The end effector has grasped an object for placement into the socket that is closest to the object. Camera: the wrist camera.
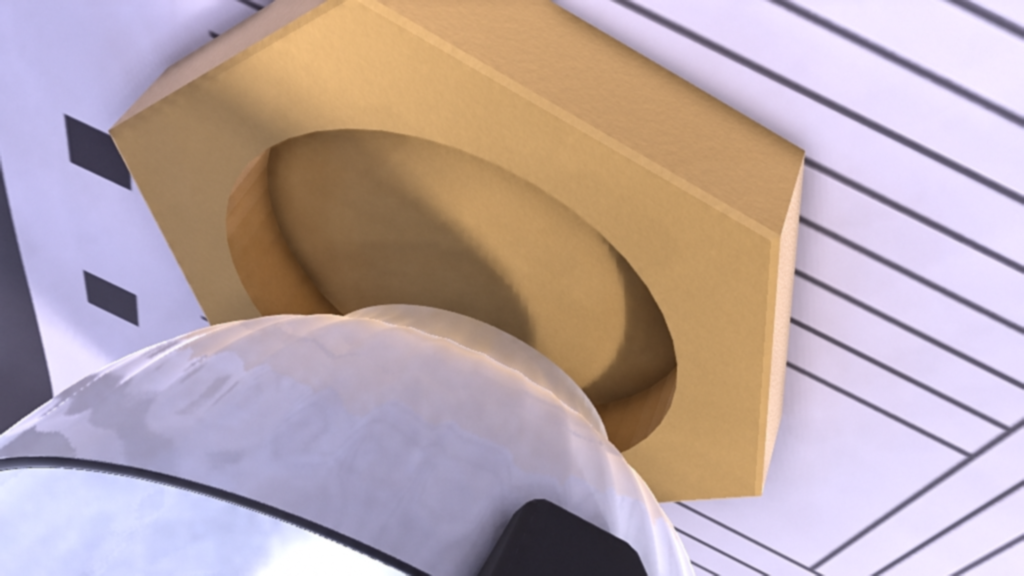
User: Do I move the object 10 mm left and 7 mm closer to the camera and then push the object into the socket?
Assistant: Not yet. Swing the object's back end 3° farther from the camera, pivoting on its leading end. Then make that move, and guide it straight in.
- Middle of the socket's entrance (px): (441, 320)
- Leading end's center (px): (458, 416)
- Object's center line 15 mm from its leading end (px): (424, 486)
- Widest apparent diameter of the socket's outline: 488 px
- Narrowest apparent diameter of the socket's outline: 276 px
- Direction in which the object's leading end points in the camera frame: [0.33, -0.69, 0.65]
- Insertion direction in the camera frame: [0.35, -0.71, 0.60]
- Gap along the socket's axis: 11 mm
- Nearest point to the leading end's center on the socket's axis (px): (414, 370)
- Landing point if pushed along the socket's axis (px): (482, 366)
